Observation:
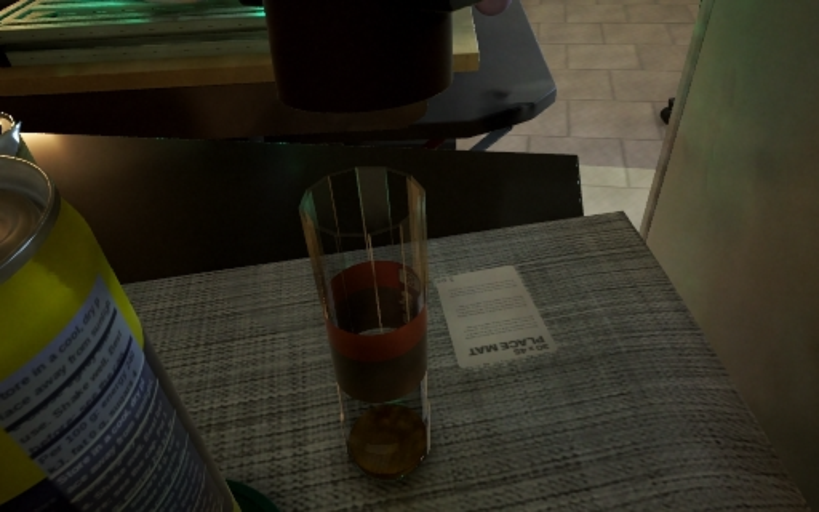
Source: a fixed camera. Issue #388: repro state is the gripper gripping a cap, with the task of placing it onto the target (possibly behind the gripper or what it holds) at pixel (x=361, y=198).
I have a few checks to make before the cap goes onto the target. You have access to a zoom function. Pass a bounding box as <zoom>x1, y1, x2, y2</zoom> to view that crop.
<zoom>210, 0, 560, 350</zoom>
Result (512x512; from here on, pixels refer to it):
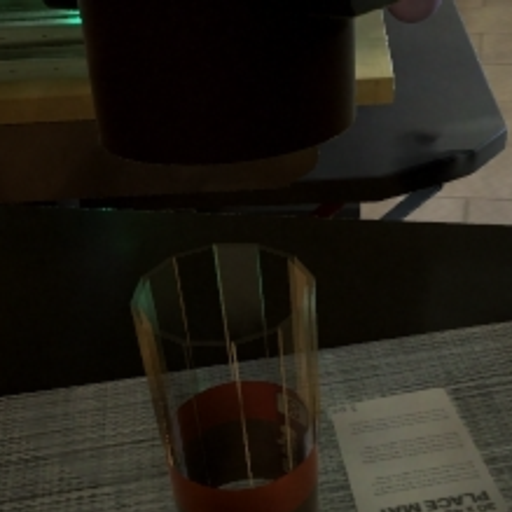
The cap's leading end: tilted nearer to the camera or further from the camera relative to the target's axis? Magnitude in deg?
8 degrees nearer
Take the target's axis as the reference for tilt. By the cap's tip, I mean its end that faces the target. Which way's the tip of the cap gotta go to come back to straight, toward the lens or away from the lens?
Away
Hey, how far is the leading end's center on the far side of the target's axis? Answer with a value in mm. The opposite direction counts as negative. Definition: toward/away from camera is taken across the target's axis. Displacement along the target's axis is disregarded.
-4
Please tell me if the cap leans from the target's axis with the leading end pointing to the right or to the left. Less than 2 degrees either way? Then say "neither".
neither
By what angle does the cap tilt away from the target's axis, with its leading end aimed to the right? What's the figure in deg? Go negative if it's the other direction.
0
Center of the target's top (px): (222, 290)
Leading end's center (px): (228, 125)
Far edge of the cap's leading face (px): (223, 95)
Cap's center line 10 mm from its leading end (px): (220, 55)
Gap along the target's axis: 32 mm
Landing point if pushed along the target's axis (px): (247, 300)
